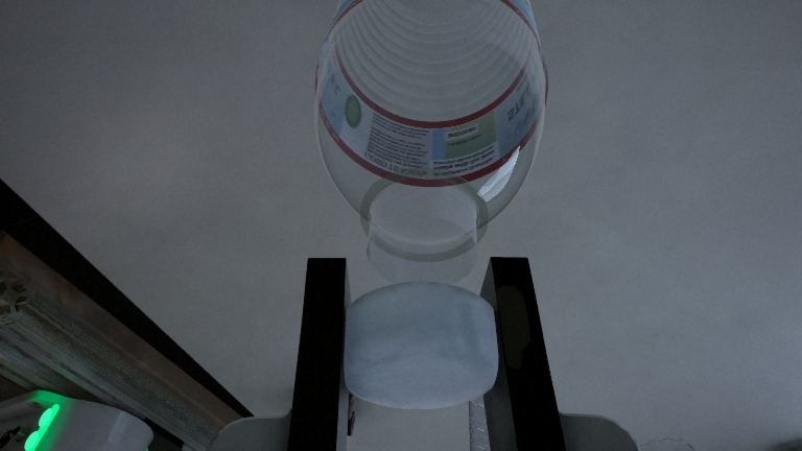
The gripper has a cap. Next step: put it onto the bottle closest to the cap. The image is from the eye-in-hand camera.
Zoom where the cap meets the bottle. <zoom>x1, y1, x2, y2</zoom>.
<zoom>310, 160, 550, 400</zoom>
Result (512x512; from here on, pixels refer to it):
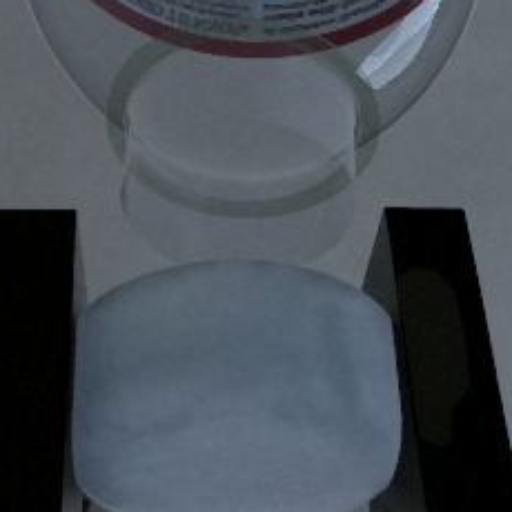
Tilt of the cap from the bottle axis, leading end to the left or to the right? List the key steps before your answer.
Leading end at (231, 347)
10 mm back along its center line: (234, 457)
If it were straight, that would be at (225, 451)
The difference has a component of 9.1 px to the right
At about 12.42 px/mm, that's 9.1 / 12.42 = 0.7 mm
Its tail end leans asin(0.7 / 10) = 4° that way, so its leading end points to the left
Final answer: left
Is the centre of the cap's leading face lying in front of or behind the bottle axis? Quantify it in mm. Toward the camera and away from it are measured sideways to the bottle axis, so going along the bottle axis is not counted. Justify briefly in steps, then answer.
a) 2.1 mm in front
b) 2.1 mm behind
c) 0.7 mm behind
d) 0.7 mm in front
Leading end at (231, 347), bottle at (237, 203)
Gap along the axis ≈ 14.8 mm
Pushed straight on, it lands at (238, 217)
Its miss has a component of 14.2 px away from the viewer
Scale that way ≈ 6.92 px/mm
Offset = 14.2 / 6.92 = 2.1 mm
Final answer: b
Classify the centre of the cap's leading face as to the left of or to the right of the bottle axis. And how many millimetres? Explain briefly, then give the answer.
Leading end at (231, 347), bottle at (237, 203)
Gap along the axis ≈ 14.8 mm
Pushed straight on, it lands at (238, 217)
Its miss has a component of 0.9 px to the right
Scale that way ≈ 10.49 px/mm
Offset = 0.9 / 10.49 = 0.1 mm
Final answer: 0.1 mm right
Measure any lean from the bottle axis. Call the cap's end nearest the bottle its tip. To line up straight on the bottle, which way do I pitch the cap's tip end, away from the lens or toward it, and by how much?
Away from the lens, 5°
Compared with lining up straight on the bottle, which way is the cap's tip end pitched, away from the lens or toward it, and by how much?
Toward the lens, 5°
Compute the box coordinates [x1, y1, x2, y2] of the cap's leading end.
[67, 256, 395, 419]
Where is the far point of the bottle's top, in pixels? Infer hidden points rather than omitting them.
(234, 277)
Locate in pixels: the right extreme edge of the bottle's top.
(357, 210)
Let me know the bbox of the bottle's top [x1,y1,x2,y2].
[119, 119, 355, 275]
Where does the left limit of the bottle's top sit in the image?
(119, 197)
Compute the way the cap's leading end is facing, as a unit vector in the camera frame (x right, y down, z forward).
[-0.01, -0.77, 0.64]
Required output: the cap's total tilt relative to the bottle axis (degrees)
7
